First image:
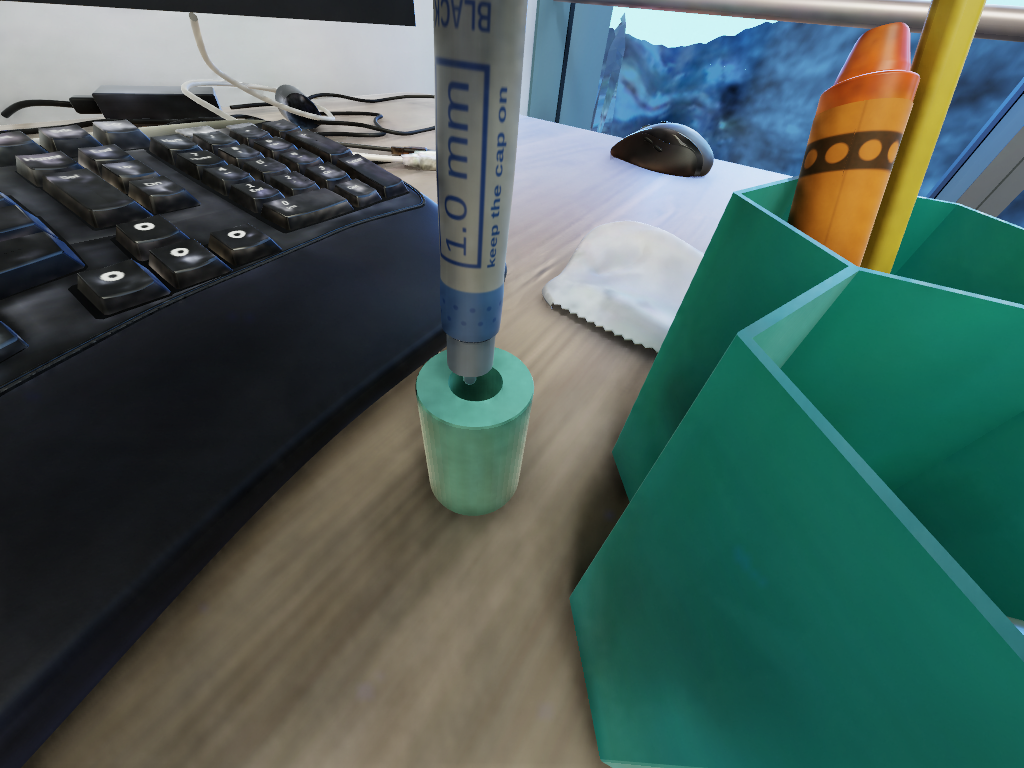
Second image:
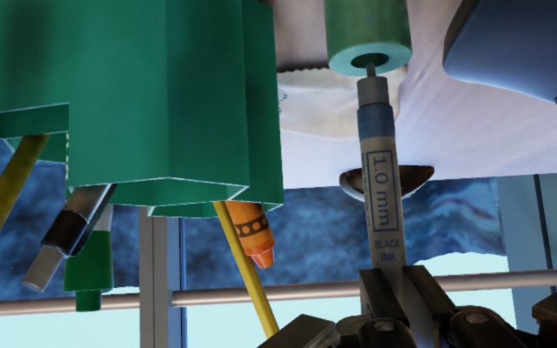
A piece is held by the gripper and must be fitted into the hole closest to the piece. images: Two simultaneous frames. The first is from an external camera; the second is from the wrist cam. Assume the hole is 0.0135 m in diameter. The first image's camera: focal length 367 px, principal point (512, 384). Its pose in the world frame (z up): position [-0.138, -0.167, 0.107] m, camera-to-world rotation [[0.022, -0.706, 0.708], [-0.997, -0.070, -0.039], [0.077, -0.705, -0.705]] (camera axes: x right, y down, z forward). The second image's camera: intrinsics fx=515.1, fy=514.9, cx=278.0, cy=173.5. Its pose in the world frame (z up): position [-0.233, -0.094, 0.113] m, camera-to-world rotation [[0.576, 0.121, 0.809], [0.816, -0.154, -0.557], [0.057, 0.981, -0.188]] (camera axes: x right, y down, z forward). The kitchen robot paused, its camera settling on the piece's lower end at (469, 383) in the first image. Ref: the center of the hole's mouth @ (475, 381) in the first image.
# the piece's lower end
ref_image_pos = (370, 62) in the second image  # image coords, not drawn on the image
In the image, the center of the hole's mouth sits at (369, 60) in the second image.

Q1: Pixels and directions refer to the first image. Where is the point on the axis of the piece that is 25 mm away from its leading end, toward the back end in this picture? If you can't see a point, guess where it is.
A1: (472, 287)
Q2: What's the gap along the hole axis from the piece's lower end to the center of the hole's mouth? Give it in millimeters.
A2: 2.0 mm
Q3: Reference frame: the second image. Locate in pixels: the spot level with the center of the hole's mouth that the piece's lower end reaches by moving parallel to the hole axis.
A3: (369, 57)
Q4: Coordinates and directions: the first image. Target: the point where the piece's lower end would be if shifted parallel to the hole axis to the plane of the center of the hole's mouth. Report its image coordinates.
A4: (469, 389)
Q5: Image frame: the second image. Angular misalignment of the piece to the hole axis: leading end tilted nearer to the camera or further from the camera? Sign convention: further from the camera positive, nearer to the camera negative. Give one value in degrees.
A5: -2.7
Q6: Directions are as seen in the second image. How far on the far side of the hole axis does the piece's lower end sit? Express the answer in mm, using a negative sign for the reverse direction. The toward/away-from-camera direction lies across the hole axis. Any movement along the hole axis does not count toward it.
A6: -3.1
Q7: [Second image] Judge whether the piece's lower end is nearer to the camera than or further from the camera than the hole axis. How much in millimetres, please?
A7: 3.1 mm nearer
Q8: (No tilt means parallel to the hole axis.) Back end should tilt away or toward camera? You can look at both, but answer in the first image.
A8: toward
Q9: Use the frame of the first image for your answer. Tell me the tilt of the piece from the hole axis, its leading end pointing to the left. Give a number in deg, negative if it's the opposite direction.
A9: 1.6
